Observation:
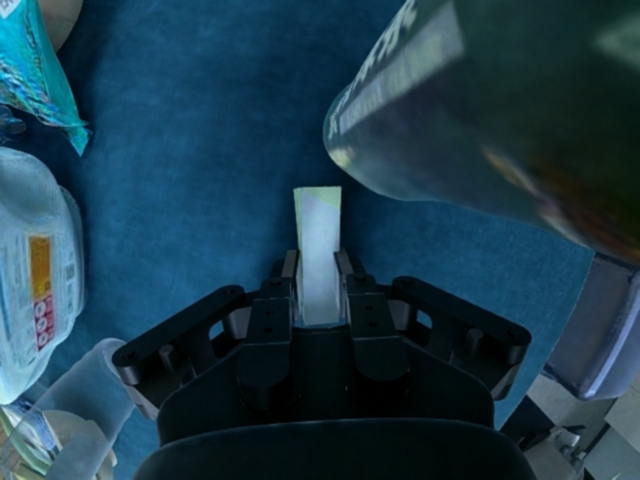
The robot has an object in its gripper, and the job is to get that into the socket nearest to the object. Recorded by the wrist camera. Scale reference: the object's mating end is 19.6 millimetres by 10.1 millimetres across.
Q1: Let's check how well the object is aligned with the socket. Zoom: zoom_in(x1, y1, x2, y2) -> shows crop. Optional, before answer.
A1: zoom_in(240, 190, 410, 360)
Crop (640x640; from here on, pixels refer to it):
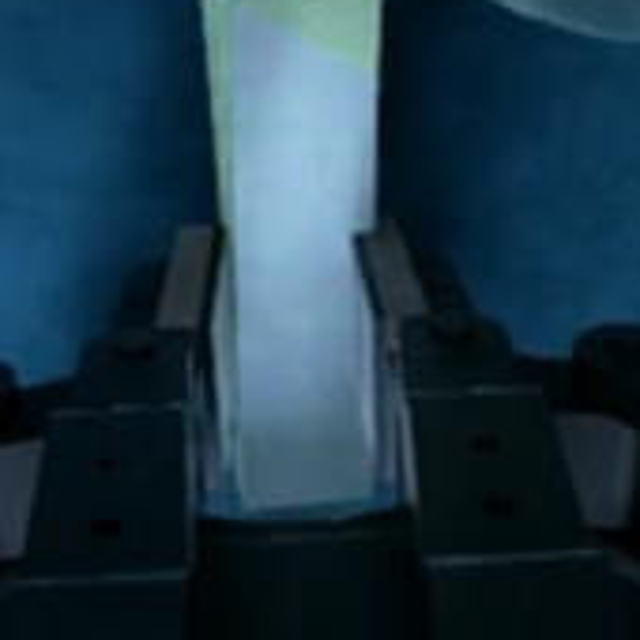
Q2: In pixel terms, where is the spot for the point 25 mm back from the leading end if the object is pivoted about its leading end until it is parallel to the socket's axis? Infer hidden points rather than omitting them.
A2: (302,339)
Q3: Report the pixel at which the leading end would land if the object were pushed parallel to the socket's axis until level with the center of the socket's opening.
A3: (303,515)
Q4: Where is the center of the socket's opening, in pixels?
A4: (300,539)
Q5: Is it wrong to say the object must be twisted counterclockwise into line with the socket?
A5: Yes
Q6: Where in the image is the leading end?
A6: (303,492)
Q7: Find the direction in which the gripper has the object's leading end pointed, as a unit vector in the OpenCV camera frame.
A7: [0.01, 0.98, 0.20]
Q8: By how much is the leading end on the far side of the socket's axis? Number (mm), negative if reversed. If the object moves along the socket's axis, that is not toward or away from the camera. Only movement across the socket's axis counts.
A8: 7.4
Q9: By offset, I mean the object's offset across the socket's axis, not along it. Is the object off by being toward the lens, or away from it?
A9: Away from the lens, 7.4 mm.
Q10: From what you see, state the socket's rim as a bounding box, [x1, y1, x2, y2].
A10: [226, 516, 379, 562]
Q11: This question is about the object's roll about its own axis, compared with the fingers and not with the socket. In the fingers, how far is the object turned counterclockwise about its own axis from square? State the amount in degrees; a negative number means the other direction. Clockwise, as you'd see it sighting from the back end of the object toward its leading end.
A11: 7.0
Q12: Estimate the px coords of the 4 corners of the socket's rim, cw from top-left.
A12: (226,520), (369,516), (379,557), (226,562)
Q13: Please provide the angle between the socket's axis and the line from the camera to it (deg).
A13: 59.3
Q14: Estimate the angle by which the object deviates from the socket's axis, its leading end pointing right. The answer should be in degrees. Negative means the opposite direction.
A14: 0.5
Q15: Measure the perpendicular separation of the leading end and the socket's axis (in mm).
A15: 7.4
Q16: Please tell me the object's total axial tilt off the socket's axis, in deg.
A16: 0.9
